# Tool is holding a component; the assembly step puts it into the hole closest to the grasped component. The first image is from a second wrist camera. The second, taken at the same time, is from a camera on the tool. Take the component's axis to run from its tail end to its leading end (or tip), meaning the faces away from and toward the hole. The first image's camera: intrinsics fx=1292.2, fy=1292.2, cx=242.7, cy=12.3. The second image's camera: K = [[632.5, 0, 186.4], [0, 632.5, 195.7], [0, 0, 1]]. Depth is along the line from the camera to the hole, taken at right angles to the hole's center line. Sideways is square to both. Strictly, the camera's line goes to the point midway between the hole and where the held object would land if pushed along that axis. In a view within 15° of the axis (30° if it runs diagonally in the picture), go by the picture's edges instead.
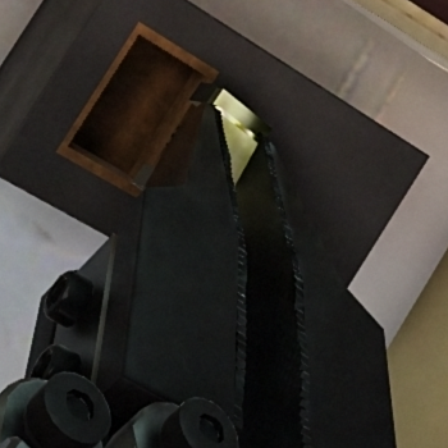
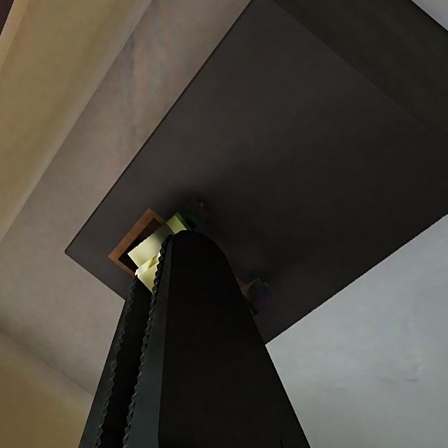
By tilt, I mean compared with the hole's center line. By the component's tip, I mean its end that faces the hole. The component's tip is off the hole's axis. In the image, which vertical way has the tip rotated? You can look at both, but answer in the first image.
Down
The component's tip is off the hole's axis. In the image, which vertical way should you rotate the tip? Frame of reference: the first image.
Up
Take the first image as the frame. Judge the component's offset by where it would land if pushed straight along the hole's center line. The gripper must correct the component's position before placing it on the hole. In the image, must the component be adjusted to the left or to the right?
To the left
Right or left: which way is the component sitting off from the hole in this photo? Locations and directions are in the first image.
right
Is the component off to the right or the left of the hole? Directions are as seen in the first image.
It's off to the right.
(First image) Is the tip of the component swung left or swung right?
It's swung left.
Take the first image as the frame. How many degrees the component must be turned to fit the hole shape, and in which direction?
7° counterclockwise
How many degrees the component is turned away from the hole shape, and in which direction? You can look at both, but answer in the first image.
7° clockwise
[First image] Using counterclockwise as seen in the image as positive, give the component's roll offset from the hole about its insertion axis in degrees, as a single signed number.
-7
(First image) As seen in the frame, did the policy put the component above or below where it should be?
Below
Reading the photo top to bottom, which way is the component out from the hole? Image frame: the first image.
Toward the bottom
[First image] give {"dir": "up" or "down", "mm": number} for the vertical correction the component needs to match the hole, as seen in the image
{"dir": "up", "mm": 5.9}
